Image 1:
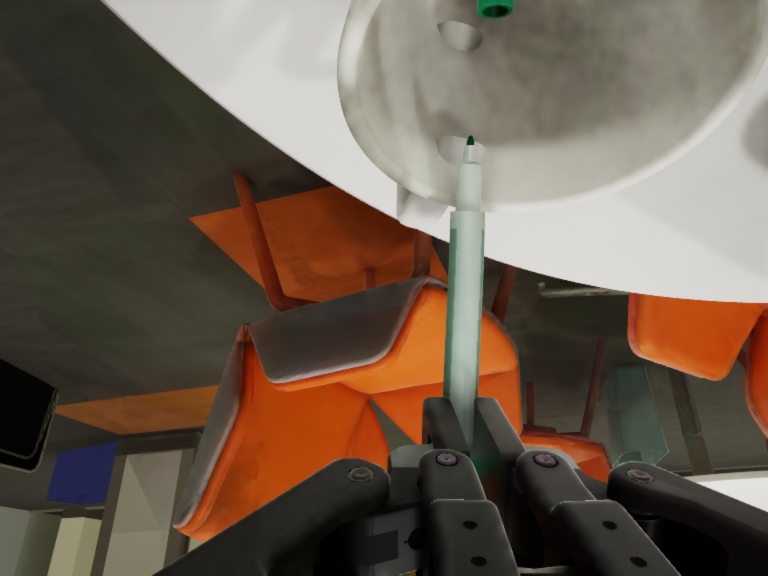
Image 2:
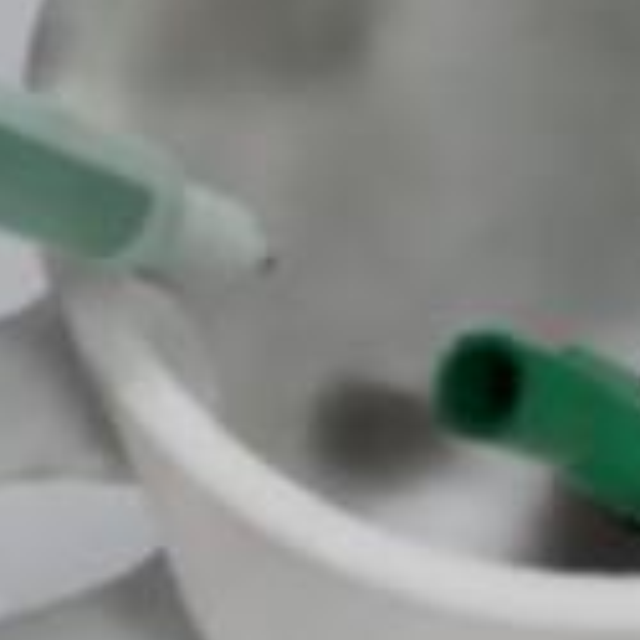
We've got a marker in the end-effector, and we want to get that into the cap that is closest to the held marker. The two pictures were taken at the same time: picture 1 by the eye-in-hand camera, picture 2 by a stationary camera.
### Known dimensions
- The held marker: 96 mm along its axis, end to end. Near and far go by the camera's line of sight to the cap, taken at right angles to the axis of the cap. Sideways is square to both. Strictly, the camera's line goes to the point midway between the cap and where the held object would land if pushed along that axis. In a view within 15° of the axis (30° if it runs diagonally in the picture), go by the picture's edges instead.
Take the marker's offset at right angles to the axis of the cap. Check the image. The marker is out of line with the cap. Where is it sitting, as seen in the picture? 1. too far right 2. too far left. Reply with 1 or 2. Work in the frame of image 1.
2
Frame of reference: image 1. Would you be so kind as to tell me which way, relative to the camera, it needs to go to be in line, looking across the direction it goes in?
Away from the camera
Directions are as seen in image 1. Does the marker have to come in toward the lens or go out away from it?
out
